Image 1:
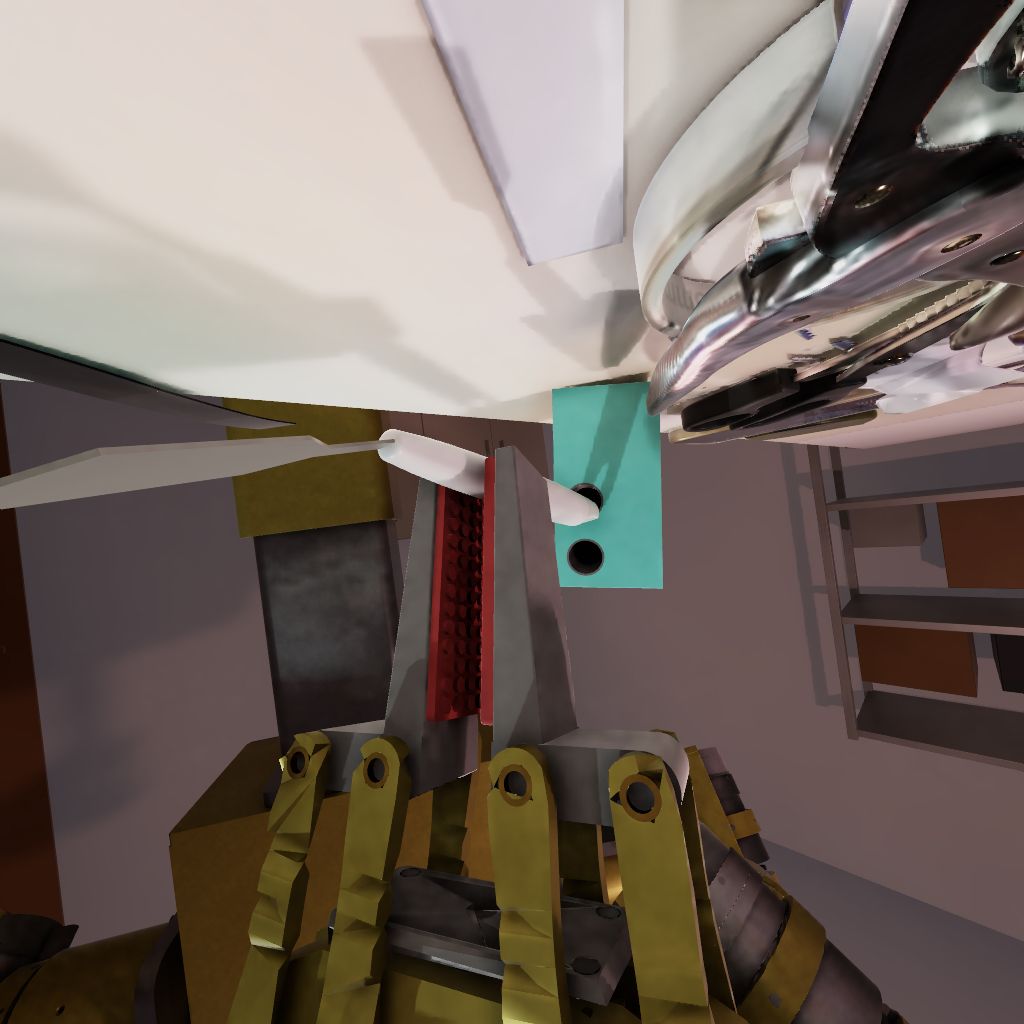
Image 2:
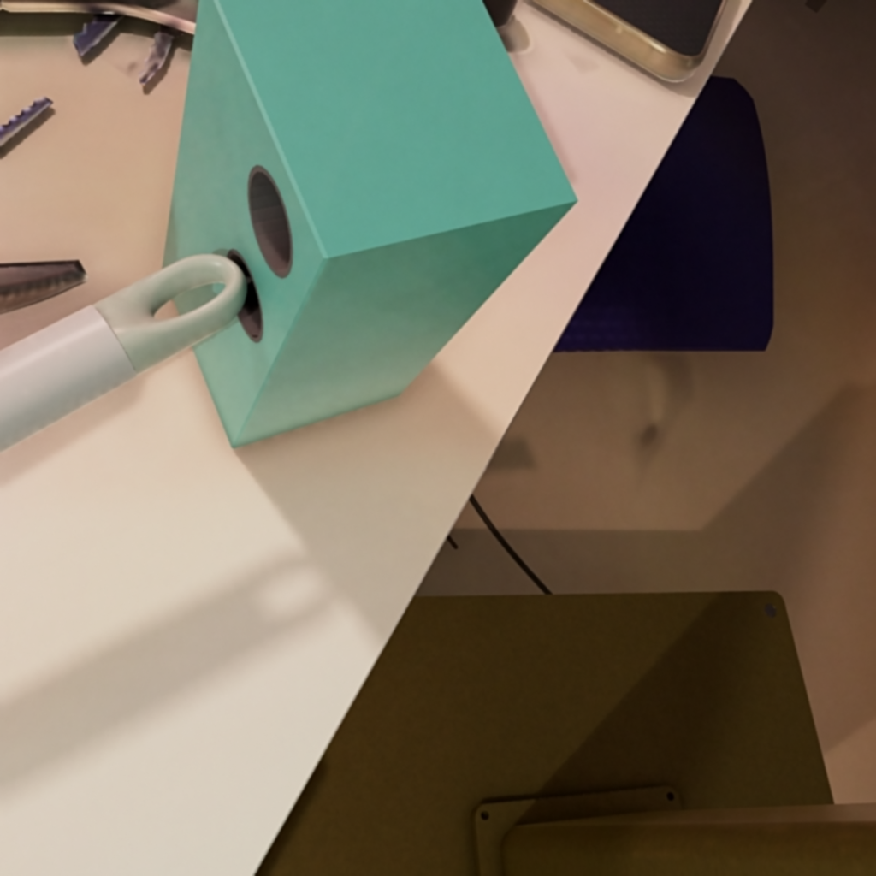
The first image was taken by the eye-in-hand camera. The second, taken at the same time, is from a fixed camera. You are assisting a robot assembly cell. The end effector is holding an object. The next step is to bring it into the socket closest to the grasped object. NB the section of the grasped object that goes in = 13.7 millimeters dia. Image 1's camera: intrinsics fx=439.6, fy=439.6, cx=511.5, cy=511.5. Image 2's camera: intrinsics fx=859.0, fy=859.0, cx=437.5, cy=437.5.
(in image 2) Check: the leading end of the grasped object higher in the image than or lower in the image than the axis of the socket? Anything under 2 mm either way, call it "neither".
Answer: higher

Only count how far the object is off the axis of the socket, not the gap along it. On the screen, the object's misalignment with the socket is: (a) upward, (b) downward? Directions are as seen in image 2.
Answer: (a) upward

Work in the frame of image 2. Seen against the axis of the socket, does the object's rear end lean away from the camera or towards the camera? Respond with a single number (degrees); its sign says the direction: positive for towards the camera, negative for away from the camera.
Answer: -1

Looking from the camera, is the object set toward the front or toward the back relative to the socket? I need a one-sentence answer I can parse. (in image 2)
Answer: It is set toward the front.

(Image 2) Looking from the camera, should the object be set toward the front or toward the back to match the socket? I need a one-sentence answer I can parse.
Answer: It should be set toward the back.

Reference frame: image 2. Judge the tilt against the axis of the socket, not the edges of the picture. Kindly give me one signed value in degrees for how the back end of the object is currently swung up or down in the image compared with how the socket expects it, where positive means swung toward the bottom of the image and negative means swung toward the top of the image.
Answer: +14°

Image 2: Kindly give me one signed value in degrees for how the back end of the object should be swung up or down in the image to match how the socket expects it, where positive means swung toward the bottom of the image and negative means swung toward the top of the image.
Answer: -14°
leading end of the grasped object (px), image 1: (588, 514)
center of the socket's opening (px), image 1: (584, 501)
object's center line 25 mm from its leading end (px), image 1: (572, 509)
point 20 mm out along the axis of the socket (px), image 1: (582, 500)
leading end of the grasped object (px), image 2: (241, 272)
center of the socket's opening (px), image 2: (244, 296)
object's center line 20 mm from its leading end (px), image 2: (139, 327)
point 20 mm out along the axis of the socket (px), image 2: (133, 323)
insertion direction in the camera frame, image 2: [0.85, -0.30, 0.43]
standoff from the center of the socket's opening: 1 mm
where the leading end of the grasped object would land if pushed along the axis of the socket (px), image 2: (246, 271)
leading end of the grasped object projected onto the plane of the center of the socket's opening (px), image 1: (588, 514)

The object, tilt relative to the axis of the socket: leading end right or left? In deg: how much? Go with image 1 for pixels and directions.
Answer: 13° right

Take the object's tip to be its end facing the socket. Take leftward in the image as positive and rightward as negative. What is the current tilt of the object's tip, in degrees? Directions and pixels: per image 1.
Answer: -13°

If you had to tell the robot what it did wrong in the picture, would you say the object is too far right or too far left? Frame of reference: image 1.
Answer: I'd say it's too far right.

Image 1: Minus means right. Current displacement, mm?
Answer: -2 mm
